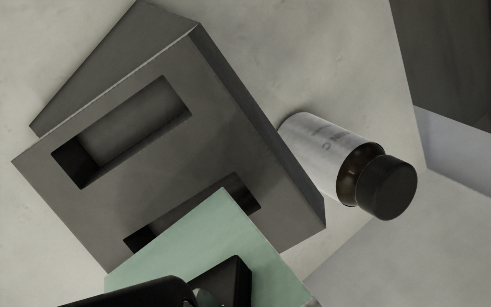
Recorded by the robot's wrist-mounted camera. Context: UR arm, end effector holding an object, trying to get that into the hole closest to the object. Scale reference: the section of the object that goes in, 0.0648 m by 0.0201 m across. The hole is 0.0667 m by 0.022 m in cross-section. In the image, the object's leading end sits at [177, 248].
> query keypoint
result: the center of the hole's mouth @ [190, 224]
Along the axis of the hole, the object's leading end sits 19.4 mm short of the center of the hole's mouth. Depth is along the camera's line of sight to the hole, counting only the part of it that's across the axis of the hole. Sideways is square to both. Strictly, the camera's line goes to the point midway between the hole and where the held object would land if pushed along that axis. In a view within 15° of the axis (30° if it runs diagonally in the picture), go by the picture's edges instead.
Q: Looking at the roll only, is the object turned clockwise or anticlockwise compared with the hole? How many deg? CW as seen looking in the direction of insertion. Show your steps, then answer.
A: Across its leading end, its midline runs from [117, 294] to [235, 203]
Matched to the hole, that would run from [117, 294] to [235, 202]
So it's rolled about 0°
Final answer: 0 deg
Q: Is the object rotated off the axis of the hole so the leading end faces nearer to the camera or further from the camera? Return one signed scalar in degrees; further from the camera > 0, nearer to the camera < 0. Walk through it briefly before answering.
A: Leading end at [177, 248]
30 mm back along its center line: [185, 273]
If it were straight, that would be at [161, 287]
The difference has a component of 18.6 px nearer to the camera
At about 2.14 px/mm, that's 18.6 / 2.14 = 8.7 mm
Its rear end leans asin(8.7 / 30) = 17° that way, so its leading end points further from the camera
Final answer: +17
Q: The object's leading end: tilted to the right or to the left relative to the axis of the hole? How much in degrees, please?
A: Left, 13 deg
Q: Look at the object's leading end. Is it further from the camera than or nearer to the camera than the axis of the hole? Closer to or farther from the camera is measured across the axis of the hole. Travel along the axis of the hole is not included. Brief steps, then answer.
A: Leading end at [177, 248], hole at [190, 224]
Gap along the axis ≈ 19.4 mm
Pushed straight in, it lands at [185, 226]
Its miss has a component of 4.3 px further from the camera
Scale that way ≈ 1.85 px/mm
Offset = 4.3 / 1.85 = 2.3 mm
Final answer: Further
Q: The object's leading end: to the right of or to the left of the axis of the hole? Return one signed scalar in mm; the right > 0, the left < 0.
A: -1.8
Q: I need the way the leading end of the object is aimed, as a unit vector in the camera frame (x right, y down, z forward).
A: [-0.22, -0.17, 0.96]
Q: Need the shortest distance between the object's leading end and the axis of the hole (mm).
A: 2.9 mm
